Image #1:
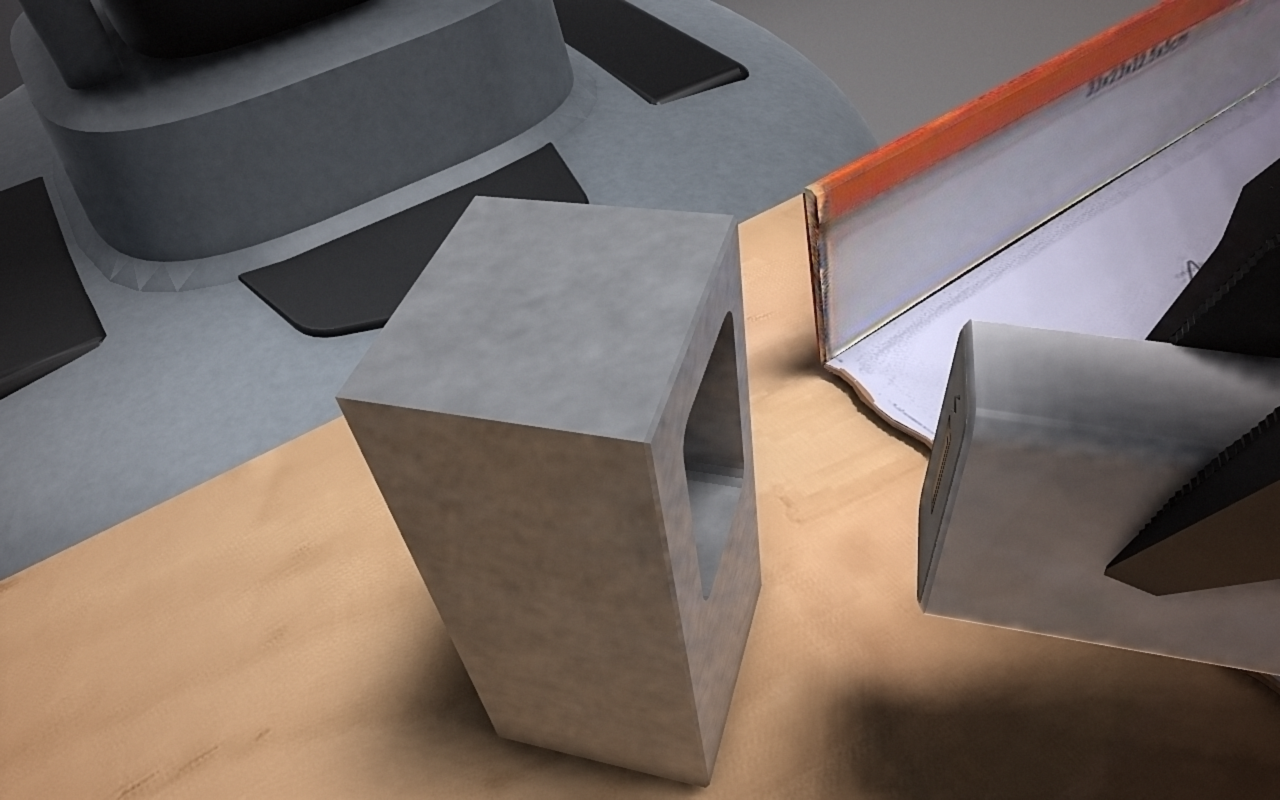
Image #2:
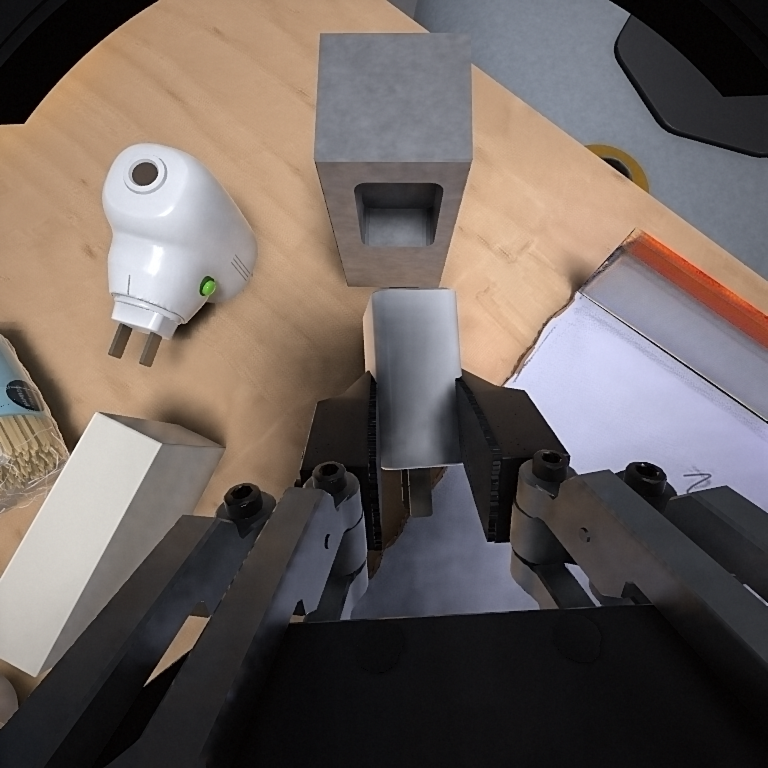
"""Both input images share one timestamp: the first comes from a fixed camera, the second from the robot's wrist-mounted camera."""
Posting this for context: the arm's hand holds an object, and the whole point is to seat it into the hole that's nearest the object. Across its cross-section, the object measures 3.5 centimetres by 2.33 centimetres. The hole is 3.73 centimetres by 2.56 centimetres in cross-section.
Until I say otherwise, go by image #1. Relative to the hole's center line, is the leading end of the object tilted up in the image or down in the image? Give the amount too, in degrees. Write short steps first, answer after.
Leading end at [938, 467]
20 mm back along its center line: [1100, 491]
If it were straight, that would be at [1104, 491]
The difference has a component of 0.6 px down in the image
At about 7.97 px/mm, that's 0.6 / 7.97 = 0.1 mm
Its rear end leans asin(0.1 / 20) = 0° that way
So: 0 deg

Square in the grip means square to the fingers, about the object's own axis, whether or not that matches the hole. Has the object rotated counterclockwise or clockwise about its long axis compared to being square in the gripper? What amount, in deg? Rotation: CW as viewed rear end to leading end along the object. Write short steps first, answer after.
Across its leading end, its midline runs from [915, 560] to [965, 359]
Square in the fingers, that would run from [915, 546] to [965, 372]
So it's rolled about 8° clockwise
So: clockwise, 8 deg

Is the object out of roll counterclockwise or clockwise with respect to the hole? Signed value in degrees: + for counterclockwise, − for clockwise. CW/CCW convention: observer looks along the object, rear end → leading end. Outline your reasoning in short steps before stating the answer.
Across its leading end, its midline runs from [915, 560] to [965, 359]
Matched to the hole, that would run from [916, 546] to [965, 373]
So it's rolled about 8° clockwise
So: -8

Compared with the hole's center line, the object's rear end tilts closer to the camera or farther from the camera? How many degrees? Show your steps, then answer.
Leading end at [938, 467]
20 mm back along its center line: [1100, 491]
If it were straight, that would be at [1104, 491]
The difference has a component of 3.0 px farther from the camera
At about 1.26 px/mm, that's 3.0 / 1.26 = 2.4 mm
Its rear end leans asin(2.4 / 20) = 7° that way, so its leading end points closer to the camera
So: farther, 7 deg

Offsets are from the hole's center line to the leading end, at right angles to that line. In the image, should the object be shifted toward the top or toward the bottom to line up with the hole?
Toward the bottom

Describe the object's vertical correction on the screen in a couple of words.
Move it down
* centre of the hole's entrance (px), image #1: [717, 460]
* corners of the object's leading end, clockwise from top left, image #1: [963, 307], [967, 419], [914, 624], [916, 503]
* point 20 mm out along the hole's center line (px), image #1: [863, 482]
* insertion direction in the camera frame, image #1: [-0.95, -0.13, 0.29]
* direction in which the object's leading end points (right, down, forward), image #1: [-0.97, -0.14, 0.18]
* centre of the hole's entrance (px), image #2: [398, 218]
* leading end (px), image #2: [404, 303]
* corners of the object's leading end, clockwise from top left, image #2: [372, 286], [459, 285], [429, 316], [361, 318]
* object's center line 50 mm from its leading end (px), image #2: [414, 470]
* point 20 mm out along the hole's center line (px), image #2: [397, 278]
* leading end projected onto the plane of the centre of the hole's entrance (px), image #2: [405, 214]
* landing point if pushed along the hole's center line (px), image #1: [720, 437]

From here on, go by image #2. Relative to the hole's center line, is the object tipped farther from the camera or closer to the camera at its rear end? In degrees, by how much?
farther, 5 deg

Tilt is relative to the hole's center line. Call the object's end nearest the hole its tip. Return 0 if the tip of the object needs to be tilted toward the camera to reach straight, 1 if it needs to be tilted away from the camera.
1
